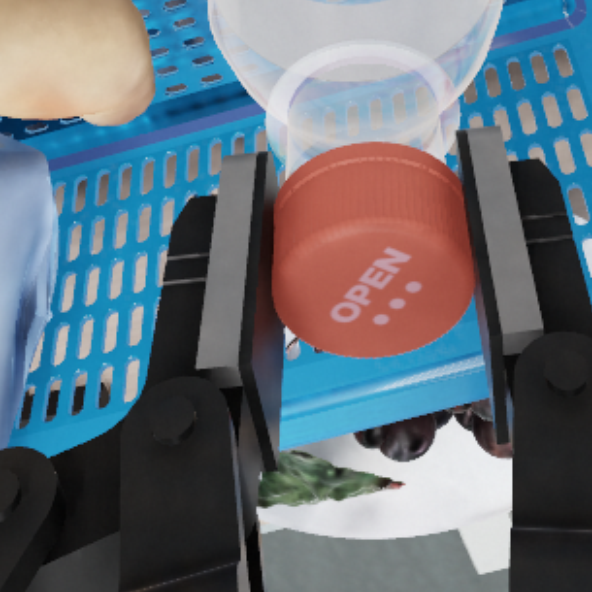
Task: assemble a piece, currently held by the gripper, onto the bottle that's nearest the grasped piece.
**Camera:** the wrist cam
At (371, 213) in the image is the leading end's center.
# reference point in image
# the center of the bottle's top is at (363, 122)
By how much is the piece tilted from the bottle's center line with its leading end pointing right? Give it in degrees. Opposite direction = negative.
0.6
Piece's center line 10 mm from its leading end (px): (373, 267)
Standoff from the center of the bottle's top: 19.5 mm
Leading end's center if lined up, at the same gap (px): (368, 212)
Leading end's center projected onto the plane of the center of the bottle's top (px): (365, 123)
